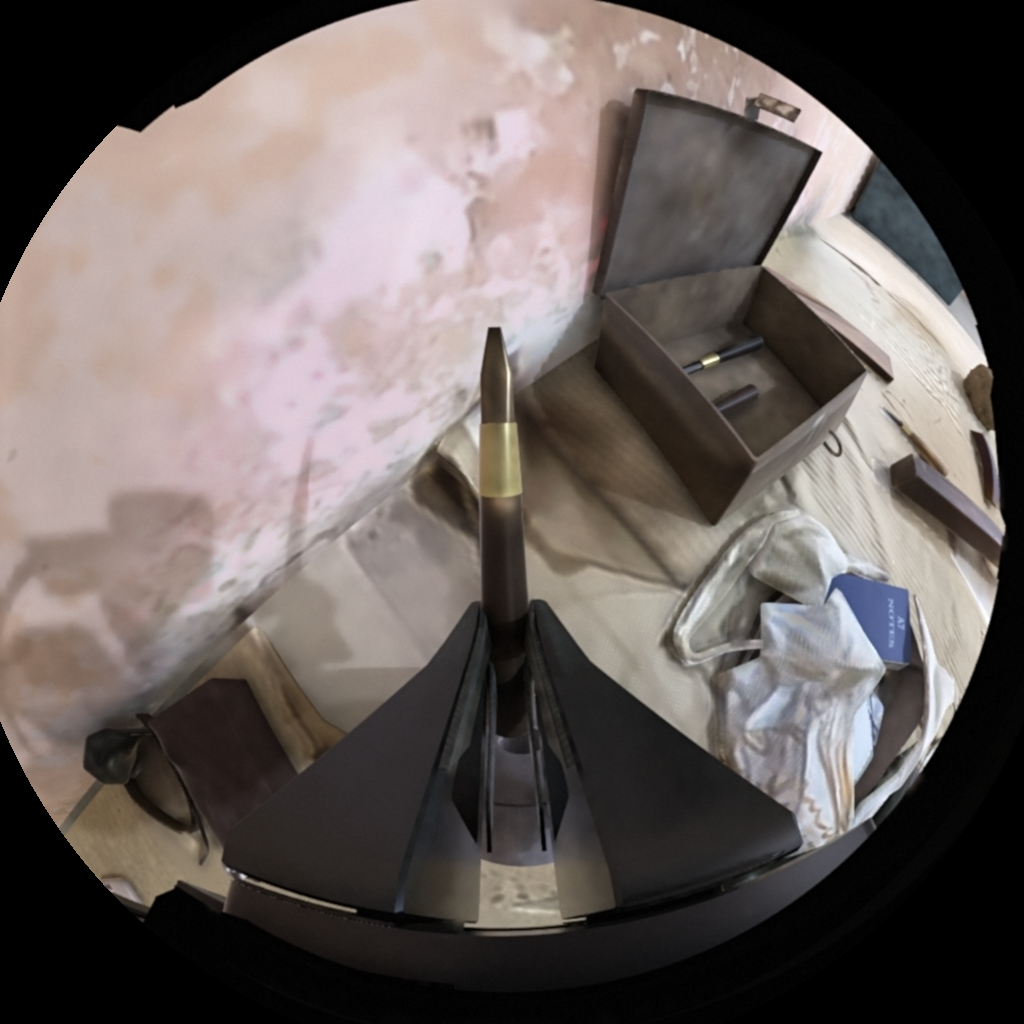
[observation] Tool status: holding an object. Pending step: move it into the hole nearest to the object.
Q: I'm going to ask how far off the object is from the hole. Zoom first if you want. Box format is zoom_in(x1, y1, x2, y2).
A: zoom_in(370, 550, 660, 840)
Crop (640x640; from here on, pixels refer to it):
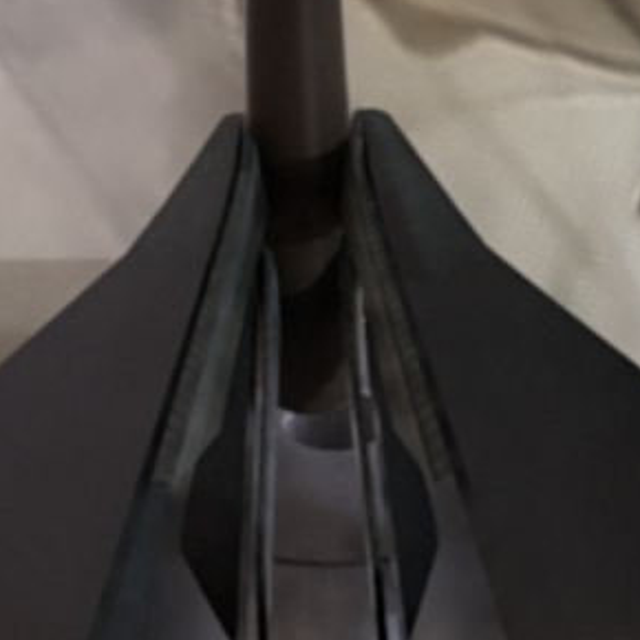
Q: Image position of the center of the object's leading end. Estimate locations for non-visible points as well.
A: (310, 384)
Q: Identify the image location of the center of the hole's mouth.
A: (336, 419)
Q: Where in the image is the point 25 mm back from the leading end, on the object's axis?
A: (303, 245)
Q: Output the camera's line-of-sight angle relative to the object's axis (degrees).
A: 43
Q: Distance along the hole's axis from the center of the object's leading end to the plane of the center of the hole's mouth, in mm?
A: 8.3 mm
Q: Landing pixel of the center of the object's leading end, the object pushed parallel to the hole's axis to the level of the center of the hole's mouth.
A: (312, 429)
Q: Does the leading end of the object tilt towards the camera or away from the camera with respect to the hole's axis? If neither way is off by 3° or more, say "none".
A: away
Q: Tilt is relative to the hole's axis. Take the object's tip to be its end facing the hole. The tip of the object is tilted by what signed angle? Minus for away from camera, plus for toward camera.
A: -12°
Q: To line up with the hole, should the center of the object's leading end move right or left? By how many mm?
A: 3.4 mm right
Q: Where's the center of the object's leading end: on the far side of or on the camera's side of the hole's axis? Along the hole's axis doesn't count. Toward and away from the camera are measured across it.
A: camera's side
